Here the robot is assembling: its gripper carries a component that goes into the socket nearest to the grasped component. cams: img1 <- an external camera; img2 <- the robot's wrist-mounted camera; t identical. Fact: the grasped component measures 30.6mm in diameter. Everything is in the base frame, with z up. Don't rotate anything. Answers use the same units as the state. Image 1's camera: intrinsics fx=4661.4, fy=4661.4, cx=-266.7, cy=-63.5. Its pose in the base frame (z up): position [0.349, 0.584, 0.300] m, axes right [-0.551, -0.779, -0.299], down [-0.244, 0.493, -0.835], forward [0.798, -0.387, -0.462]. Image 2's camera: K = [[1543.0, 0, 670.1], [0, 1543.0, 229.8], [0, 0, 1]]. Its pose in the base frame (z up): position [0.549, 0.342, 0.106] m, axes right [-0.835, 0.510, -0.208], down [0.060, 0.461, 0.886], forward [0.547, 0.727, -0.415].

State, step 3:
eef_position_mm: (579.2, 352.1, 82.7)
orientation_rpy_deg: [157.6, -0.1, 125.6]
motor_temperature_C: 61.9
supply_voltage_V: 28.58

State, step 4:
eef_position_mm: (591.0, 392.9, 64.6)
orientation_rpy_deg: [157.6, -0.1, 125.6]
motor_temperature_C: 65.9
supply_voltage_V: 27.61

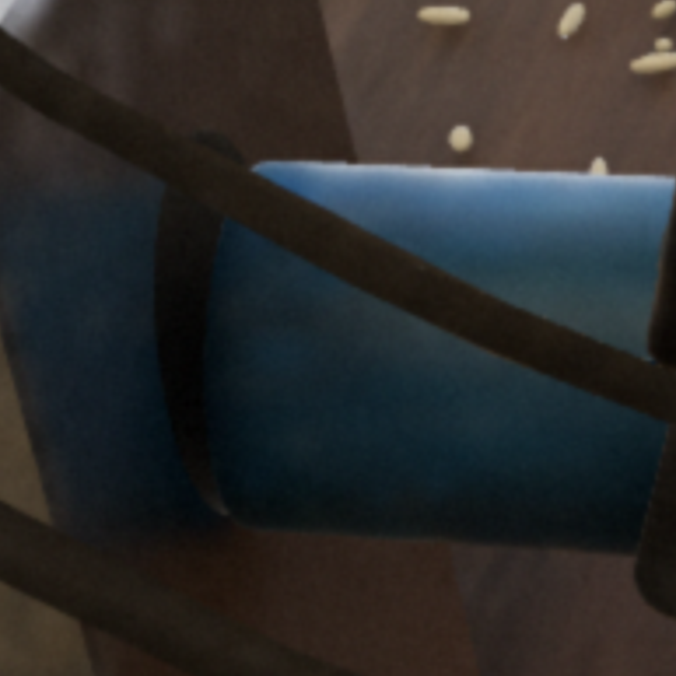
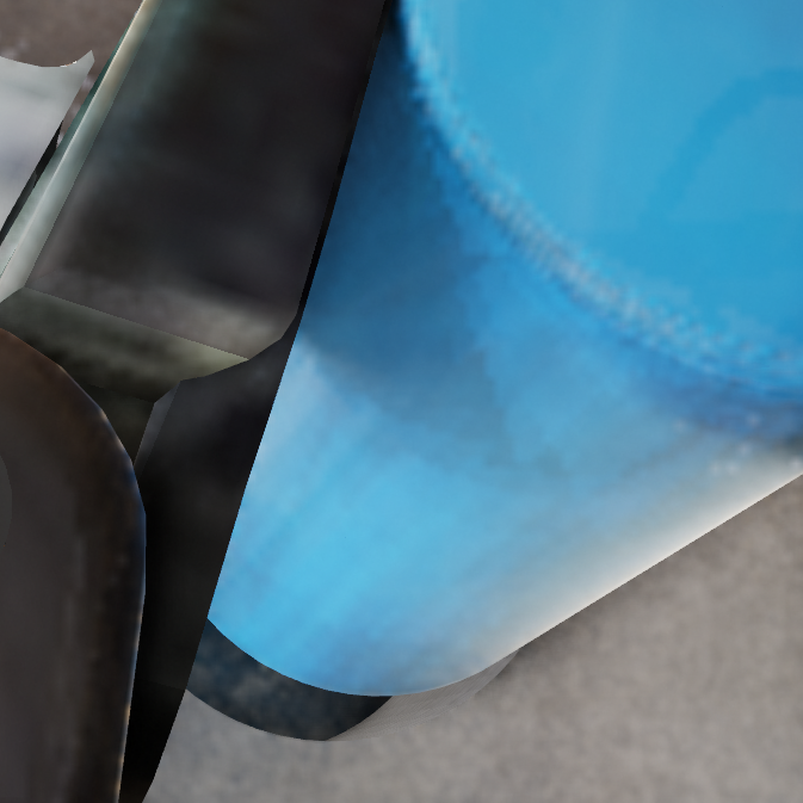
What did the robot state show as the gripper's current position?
(591.0, 392.9, 64.6)
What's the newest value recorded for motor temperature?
65.9 C
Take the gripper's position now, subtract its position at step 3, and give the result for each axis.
(11.8, 40.8, -18.1)
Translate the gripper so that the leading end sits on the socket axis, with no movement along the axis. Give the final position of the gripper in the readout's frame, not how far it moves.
(591.6, 392.0, 66.5)
